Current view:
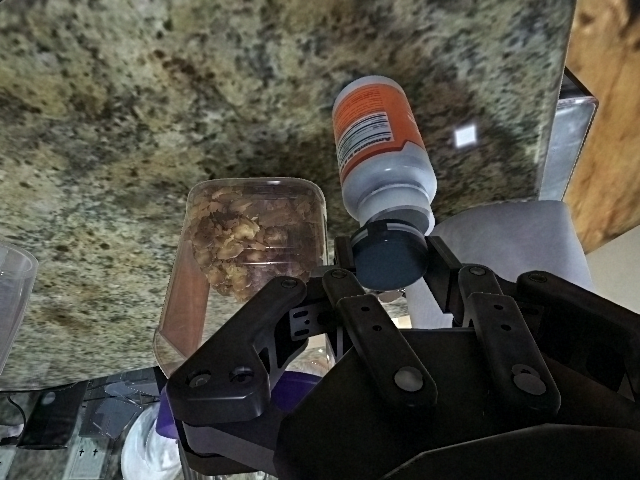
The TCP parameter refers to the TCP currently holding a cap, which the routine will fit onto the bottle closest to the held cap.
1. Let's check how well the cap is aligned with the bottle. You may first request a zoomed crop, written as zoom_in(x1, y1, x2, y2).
zoom_in(300, 160, 460, 320)
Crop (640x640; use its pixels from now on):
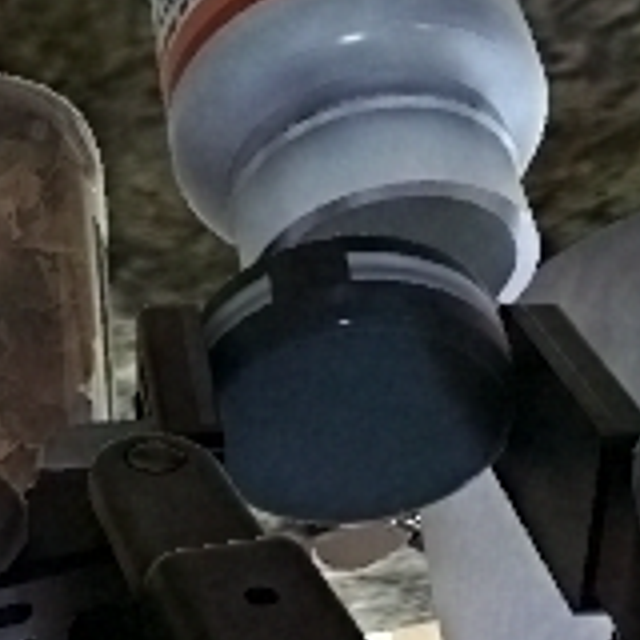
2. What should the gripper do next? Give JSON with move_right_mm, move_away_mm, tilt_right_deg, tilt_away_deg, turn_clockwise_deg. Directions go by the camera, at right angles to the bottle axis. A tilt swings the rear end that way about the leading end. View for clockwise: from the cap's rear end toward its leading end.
{"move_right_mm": 7.9, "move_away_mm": -4.3, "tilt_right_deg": 0, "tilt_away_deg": 10, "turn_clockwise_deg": 0}
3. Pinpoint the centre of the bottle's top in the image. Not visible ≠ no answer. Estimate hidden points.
x=391, y=278
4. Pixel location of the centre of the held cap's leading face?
x=340, y=348
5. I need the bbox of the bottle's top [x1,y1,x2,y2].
[246, 180, 539, 361]
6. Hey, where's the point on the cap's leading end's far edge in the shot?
x=363, y=443
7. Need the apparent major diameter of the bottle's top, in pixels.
298 px
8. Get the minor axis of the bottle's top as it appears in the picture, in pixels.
171 px
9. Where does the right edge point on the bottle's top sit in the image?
x=540, y=245
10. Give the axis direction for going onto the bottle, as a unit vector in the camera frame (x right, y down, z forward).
[-0.05, -0.80, 0.59]
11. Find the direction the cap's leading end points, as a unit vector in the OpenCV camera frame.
[0.00, -0.70, 0.71]
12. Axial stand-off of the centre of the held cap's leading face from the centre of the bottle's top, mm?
5.8 mm
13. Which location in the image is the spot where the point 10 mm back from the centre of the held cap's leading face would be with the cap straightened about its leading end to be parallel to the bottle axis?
x=354, y=415
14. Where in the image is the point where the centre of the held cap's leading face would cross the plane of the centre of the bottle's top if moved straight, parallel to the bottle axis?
x=332, y=311
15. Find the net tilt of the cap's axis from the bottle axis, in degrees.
9.5°
